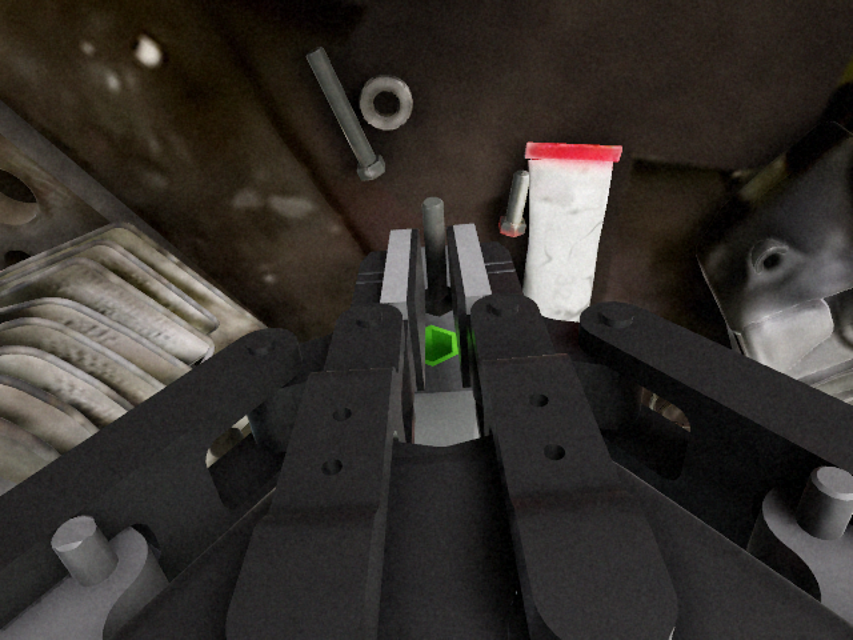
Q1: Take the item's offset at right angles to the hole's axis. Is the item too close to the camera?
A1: Yes.
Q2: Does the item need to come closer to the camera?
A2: No.
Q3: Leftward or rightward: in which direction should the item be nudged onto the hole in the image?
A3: Leftward
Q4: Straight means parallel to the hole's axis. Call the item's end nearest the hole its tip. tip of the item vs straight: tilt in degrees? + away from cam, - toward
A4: -6°
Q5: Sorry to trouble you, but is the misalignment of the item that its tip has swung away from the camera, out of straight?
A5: No
